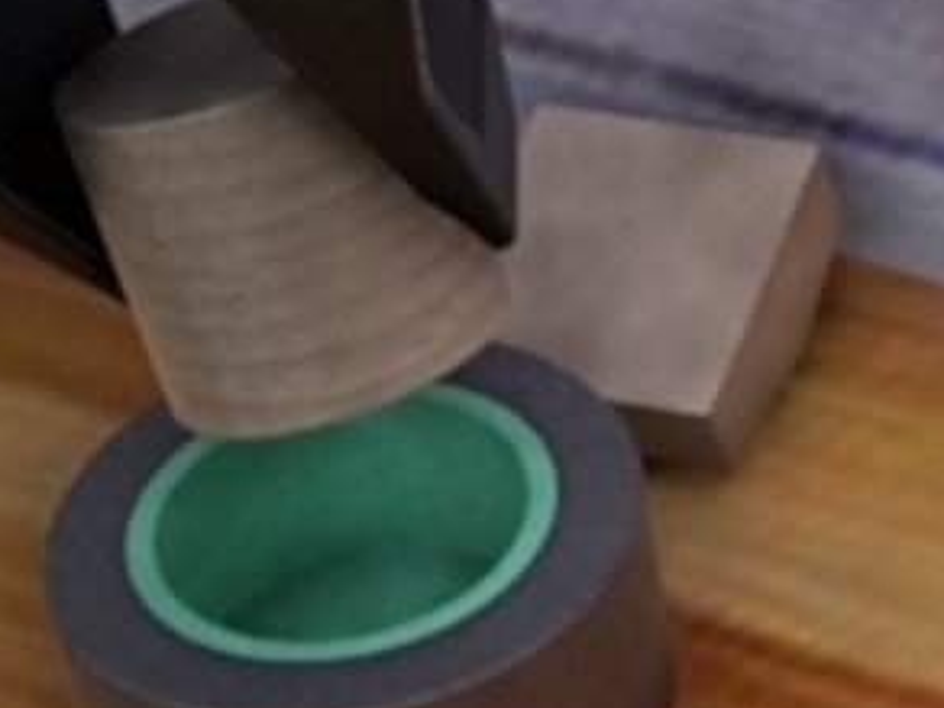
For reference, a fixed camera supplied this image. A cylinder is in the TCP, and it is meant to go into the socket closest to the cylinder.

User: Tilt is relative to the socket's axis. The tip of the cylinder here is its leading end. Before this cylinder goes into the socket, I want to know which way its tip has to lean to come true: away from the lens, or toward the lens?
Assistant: Away from the lens

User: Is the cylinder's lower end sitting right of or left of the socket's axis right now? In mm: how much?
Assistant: Right, 3 mm

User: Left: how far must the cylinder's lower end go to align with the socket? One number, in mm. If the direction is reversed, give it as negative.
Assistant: 3

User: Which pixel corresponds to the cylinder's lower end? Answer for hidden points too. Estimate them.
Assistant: [346, 351]

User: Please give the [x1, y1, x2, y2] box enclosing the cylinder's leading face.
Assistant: [173, 264, 519, 440]

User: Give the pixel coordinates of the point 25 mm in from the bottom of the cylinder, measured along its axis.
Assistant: [244, 85]

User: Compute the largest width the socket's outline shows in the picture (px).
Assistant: 382 px

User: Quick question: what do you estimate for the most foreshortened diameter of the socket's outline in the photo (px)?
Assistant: 237 px

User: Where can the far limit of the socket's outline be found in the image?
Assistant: [316, 401]

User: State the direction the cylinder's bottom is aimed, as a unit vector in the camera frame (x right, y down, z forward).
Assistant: [0.30, 0.87, 0.40]

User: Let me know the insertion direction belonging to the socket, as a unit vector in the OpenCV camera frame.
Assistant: [0.11, 0.77, 0.63]

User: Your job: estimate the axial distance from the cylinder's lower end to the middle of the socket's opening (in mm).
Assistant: 18 mm

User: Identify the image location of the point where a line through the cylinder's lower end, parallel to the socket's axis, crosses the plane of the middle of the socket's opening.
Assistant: [381, 512]

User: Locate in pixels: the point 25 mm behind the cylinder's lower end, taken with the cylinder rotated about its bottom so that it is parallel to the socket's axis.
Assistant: [293, 112]
